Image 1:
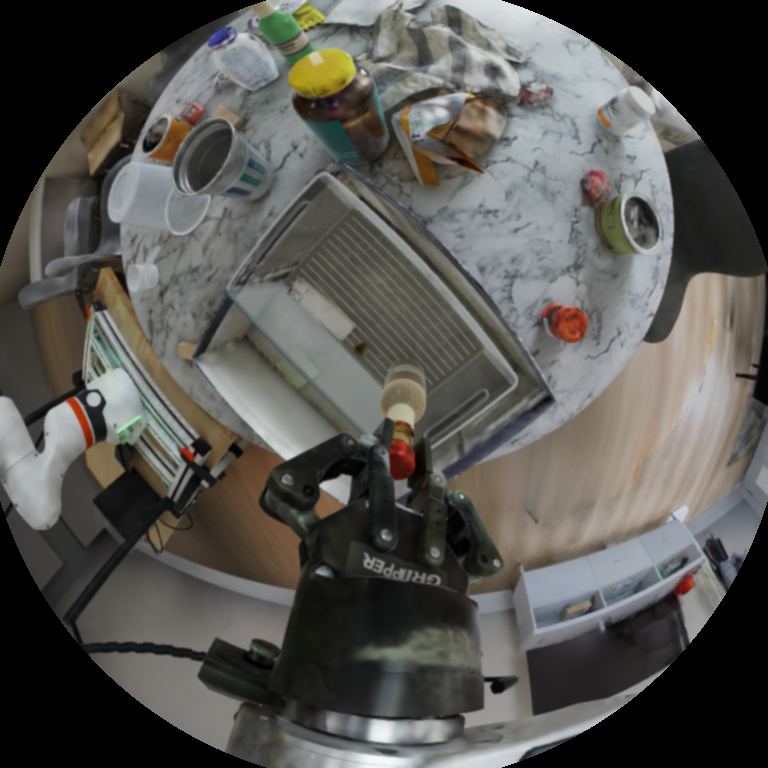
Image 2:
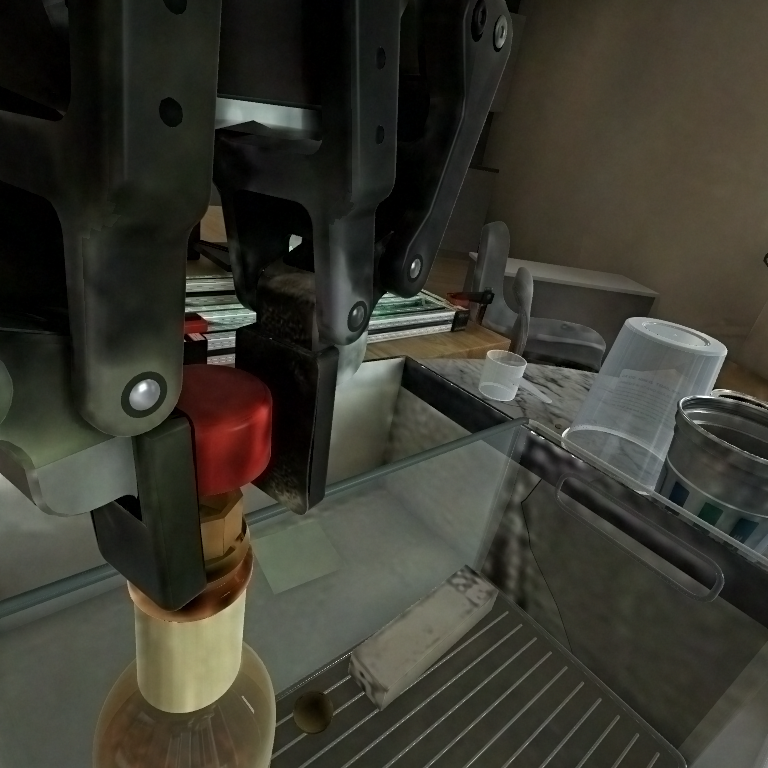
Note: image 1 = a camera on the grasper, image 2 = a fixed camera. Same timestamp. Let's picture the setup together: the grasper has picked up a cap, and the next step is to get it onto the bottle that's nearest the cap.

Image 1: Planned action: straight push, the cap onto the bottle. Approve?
No. Move the cap 1.9 mm left and 3.4 mm to the far side. Then push it straight on.
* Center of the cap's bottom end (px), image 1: (397, 455)
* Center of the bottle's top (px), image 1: (395, 448)
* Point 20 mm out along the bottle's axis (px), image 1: (393, 465)
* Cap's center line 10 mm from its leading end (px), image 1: (396, 464)
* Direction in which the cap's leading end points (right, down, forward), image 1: [0.10, -0.39, 0.92]
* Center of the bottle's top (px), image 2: (193, 493)
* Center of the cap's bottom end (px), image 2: (205, 453)
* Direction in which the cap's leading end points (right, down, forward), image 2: [-0.14, 0.87, 0.47]
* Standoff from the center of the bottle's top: 12.3 mm
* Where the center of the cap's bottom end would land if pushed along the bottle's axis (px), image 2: (204, 503)
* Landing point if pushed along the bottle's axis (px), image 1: (398, 445)

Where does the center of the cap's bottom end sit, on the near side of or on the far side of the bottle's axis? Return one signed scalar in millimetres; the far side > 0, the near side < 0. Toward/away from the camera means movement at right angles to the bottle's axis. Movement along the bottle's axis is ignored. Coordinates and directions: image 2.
-3.2

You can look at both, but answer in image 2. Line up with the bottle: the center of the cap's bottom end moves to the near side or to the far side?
Far side
